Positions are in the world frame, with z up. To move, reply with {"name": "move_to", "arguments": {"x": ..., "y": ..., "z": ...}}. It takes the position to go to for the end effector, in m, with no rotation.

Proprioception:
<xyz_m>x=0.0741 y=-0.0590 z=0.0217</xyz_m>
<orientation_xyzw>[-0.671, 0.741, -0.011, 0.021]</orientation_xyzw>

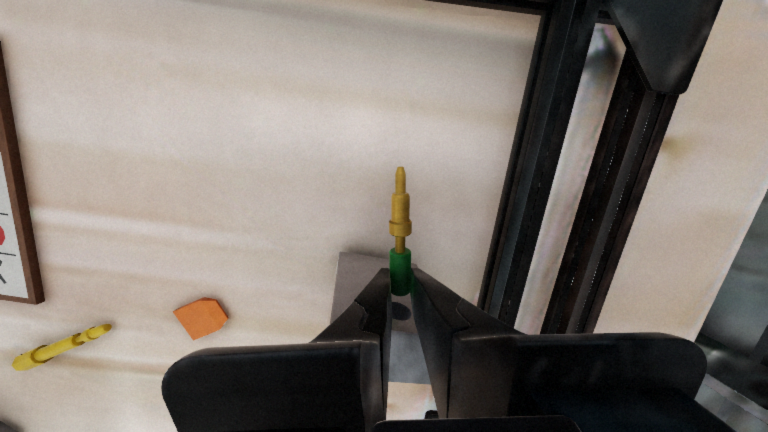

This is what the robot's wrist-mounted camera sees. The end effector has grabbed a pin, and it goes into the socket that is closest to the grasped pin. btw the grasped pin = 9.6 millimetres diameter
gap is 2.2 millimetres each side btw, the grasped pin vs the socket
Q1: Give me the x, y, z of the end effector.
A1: x=0.0741 y=-0.0590 z=0.0217
